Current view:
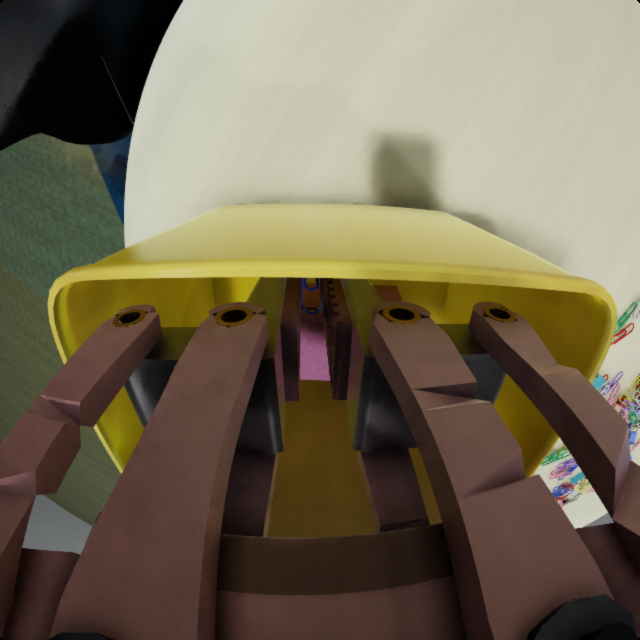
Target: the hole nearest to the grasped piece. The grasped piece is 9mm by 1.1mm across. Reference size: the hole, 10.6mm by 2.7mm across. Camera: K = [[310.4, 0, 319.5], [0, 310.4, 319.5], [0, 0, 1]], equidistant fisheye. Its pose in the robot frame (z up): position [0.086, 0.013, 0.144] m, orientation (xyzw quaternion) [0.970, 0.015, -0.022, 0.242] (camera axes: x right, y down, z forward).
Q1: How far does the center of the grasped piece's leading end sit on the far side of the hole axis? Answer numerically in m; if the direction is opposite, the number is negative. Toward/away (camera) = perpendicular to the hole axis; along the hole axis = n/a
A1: -0.0073
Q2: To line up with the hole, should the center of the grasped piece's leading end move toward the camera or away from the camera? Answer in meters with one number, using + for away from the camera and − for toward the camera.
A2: 0.0073
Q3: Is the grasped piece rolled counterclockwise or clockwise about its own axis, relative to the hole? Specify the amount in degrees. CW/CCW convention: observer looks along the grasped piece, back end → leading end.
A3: Clockwise, 16°
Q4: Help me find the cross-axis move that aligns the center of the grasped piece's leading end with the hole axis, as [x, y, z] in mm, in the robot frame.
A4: [-0.2, 0.0, -7.3]
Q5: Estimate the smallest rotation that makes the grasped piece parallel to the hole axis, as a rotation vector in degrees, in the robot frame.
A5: [0, 0, 0]
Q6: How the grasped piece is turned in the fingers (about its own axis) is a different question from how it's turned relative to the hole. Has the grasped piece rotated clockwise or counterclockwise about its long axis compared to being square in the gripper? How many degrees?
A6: Clockwise, 22°
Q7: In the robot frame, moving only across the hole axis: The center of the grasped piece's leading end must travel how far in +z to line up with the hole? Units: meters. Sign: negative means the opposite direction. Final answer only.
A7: -0.0073
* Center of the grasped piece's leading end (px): [311, 314]
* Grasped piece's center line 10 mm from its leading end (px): [311, 289]
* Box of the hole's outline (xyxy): [298, 306, 325, 310]
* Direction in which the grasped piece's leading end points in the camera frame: [-0.01, 0.88, 0.47]
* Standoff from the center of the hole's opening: 0.0013 m
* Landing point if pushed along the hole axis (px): [311, 317]
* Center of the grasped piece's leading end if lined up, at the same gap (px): [312, 305]
